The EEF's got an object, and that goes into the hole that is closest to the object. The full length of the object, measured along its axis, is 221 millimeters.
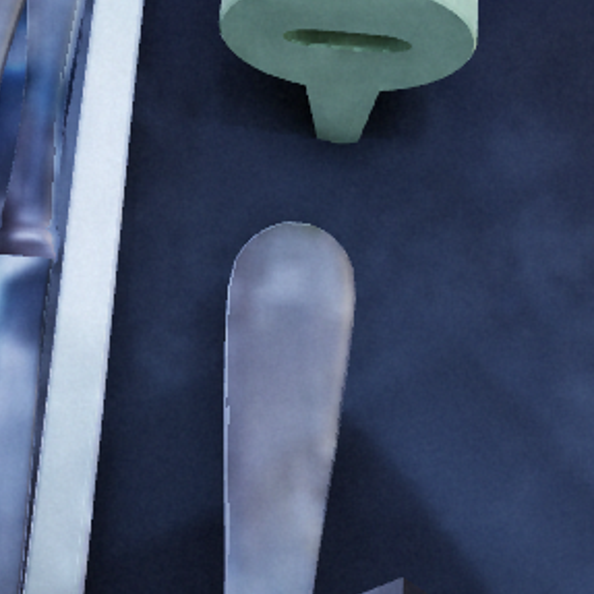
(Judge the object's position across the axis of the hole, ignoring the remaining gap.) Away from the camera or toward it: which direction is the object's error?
Away from the camera.
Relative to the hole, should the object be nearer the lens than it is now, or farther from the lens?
Nearer
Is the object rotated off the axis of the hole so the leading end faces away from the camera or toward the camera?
away
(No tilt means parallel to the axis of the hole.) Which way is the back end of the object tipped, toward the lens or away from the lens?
Toward the lens
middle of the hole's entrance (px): (347, 41)
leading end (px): (297, 223)
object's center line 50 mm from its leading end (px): (272, 531)
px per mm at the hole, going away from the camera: 2.4
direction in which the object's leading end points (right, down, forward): [0.05, -0.88, 0.47]
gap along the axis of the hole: 33 mm
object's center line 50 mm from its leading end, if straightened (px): (269, 533)
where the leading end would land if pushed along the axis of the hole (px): (312, 51)
